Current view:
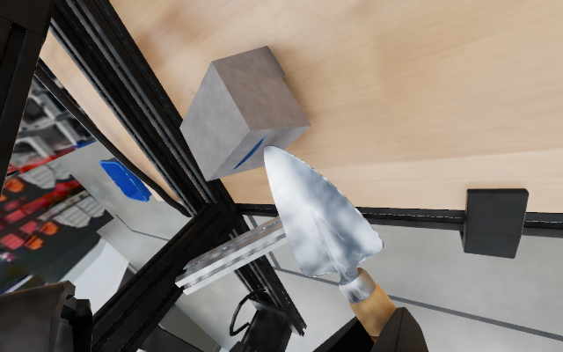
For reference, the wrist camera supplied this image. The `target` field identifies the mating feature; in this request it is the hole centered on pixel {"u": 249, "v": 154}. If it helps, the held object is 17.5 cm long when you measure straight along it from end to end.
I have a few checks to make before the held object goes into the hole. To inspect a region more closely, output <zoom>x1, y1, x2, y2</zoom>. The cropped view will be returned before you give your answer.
<zoom>170, 70, 410, 310</zoom>
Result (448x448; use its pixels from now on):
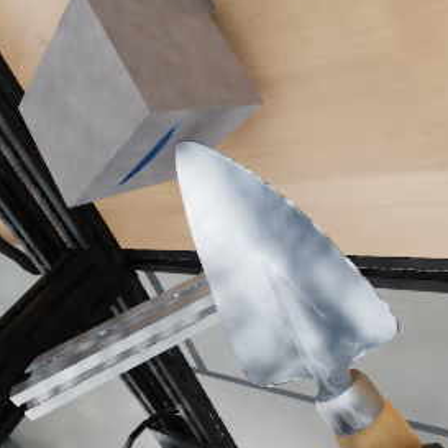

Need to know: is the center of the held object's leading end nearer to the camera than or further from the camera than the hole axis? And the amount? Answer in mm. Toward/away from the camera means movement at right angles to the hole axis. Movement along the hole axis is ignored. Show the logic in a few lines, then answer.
Leading end at (177, 141), hole at (148, 158)
Gap along the axis ≈ 0.2 mm
Pushed straight in, it lands at (177, 141)
Its miss has a component of 0.7 px nearer to the camera
Scale that way ≈ 1.07 px/mm
Offset = 0.7 / 1.07 = 0.7 mm
So: 0.7 mm nearer

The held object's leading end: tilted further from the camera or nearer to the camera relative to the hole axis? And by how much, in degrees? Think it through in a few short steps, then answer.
If it were straight, the held object would be seen about 72° from end-on
It's seen about 68° from end-on
Its back end leans 72 - 68 = 4° nearer to the camera, so its leading end points further from the camera
So: 4° further

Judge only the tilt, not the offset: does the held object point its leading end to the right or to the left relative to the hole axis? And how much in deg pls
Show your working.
Leading end at (177, 141)
50 mm back along its center line: (278, 283)
If it were straight, that would be at (263, 292)
The difference has a component of 16.1 px to the right
At about 3.64 px/mm, that's 16.1 / 3.64 = 4.4 mm
Its back end leans asin(4.4 / 50) = 5° that way, so its leading end points to the left
So: 5° left
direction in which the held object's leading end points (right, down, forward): [-0.56, -0.80, 0.23]
